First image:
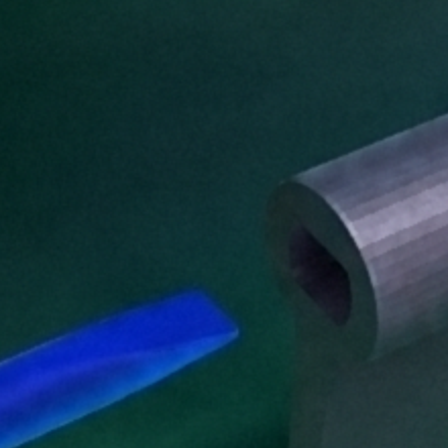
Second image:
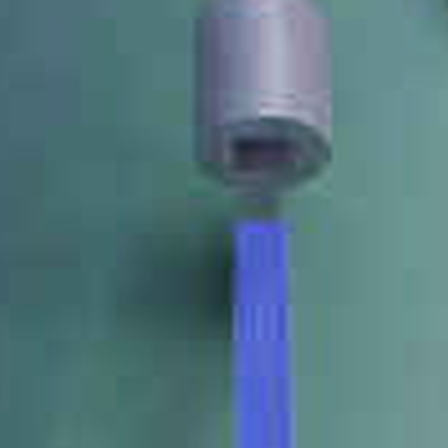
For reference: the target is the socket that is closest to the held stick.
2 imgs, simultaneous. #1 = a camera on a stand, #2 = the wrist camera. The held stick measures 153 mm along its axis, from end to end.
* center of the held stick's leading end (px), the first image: (219, 311)
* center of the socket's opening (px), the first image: (319, 275)
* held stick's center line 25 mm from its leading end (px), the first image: (16, 401)
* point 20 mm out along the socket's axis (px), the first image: (169, 341)
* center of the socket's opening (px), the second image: (262, 154)
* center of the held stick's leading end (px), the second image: (260, 222)
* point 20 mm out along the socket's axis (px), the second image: (264, 261)
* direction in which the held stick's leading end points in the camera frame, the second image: [0.00, -0.91, 0.42]
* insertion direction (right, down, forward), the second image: [0.01, -0.91, 0.42]
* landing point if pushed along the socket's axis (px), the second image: (258, 153)
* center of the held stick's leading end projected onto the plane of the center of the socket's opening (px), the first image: (316, 269)

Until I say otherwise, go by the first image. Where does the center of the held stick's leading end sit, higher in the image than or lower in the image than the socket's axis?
higher

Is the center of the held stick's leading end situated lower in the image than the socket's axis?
no
